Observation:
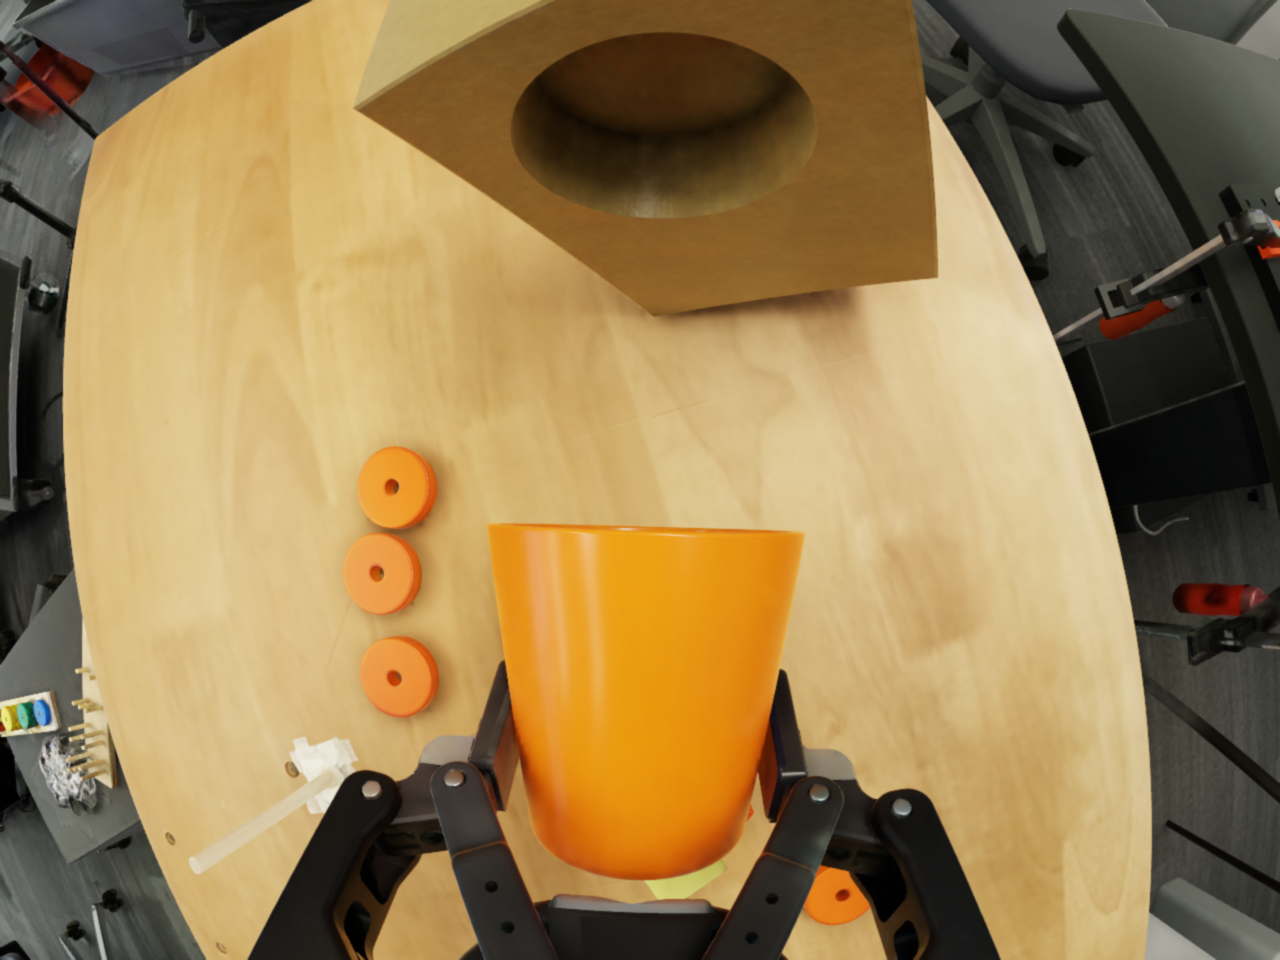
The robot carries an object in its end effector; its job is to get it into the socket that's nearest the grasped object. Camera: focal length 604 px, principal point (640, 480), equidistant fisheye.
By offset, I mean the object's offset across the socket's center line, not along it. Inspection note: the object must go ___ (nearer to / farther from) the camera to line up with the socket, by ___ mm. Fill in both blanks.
Nearer to, 20.1 mm
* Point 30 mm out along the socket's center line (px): (666, 237)
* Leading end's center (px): (646, 528)
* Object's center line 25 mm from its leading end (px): (643, 626)
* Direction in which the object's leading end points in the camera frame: [0.03, -1.00, 0.07]
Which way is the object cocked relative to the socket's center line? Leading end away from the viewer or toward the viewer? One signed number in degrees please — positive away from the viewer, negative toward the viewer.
-3
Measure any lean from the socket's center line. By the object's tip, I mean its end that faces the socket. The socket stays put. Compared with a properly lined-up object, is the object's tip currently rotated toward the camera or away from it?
The tip is rotated 3° toward the camera.
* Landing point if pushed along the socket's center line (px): (646, 183)
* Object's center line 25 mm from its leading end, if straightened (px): (645, 627)
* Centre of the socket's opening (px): (664, 142)
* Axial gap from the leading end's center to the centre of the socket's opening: 99.0 mm
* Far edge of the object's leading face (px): (648, 526)
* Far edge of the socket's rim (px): (663, 218)
